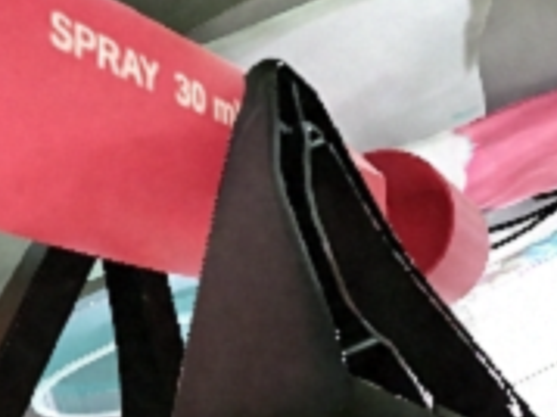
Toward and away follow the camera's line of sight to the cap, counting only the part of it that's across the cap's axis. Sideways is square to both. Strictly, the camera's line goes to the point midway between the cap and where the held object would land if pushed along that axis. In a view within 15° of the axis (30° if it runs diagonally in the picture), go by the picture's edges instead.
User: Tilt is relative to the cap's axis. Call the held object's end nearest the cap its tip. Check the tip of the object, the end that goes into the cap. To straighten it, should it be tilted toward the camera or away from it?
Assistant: Away from it
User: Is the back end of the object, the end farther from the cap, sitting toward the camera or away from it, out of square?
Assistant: Away from it
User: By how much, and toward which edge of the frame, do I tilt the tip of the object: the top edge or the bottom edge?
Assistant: 5.0° toward the bottom edge
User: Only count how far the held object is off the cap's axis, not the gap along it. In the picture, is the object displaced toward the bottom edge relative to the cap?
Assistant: Yes
